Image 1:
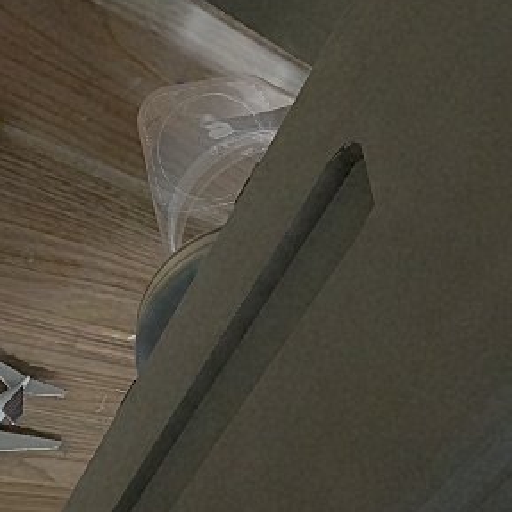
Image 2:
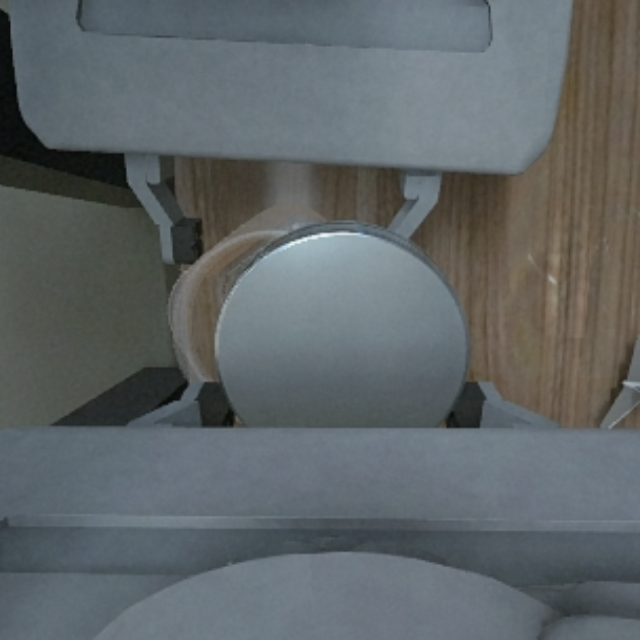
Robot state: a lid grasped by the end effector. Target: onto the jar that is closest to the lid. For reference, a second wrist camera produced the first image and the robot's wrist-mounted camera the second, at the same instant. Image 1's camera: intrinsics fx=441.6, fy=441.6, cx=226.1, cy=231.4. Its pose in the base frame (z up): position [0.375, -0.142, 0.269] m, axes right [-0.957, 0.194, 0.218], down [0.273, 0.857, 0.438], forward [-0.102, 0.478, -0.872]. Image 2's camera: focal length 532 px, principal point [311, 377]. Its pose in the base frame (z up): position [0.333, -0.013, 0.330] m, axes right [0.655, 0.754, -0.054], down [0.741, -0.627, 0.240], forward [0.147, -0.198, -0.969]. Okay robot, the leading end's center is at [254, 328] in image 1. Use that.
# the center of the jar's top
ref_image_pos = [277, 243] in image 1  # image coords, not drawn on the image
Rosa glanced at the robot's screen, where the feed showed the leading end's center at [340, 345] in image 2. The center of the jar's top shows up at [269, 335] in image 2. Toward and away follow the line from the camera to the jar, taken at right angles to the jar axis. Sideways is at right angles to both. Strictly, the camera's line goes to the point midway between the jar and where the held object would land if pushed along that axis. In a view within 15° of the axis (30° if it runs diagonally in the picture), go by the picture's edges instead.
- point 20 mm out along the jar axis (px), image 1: [296, 270]
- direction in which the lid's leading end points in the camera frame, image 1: [-0.08, -0.37, 0.92]
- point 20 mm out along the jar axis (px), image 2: [262, 344]
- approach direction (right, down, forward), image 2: [0.05, -0.24, 0.97]
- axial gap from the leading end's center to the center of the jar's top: 18 mm
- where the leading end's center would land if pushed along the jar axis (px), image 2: [340, 336]
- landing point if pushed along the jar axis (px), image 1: [242, 299]
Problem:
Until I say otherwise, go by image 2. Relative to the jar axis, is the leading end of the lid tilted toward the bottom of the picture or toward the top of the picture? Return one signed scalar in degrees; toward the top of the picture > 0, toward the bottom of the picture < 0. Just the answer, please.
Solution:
9
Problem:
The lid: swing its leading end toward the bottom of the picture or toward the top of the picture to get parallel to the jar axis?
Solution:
down
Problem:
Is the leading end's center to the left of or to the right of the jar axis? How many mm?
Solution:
right, 27 mm
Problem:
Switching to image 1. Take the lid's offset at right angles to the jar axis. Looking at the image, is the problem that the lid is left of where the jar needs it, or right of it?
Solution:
It's left of it.
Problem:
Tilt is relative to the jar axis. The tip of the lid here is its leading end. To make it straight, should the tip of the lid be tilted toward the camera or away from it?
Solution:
The tip should be tilted 8° toward the camera.
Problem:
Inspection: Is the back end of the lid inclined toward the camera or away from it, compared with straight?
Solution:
The back end is inclined 8° toward the camera.
